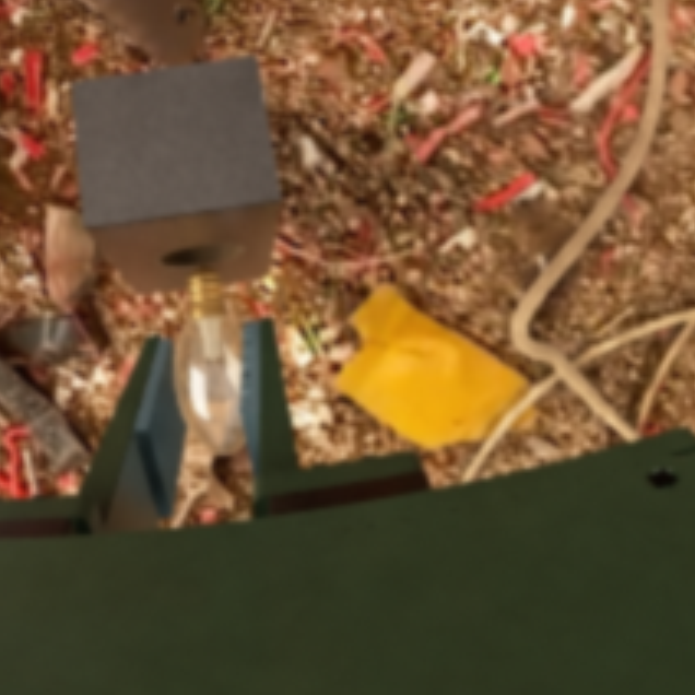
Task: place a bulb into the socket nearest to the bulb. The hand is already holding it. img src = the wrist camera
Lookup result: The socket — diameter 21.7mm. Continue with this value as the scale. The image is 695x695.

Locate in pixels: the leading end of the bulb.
(202, 267)

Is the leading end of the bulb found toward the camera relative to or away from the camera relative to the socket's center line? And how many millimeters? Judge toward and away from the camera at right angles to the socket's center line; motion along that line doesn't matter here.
Can't tell exactly from this view: probably between 14.0 mm toward and 3.0 mm away. A closer look or another angle would help.

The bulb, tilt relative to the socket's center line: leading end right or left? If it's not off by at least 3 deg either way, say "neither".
neither

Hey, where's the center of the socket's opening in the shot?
(200, 256)

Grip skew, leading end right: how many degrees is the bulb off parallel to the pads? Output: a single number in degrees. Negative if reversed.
0.7

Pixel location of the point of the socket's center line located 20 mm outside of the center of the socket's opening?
(211, 330)

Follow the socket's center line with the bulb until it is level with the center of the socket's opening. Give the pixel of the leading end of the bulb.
(199, 249)

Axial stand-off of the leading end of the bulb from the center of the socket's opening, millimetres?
4.8 mm

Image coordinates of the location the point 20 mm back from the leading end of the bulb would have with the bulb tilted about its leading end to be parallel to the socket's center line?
(213, 344)

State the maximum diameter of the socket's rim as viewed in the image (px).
82

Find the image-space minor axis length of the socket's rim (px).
18
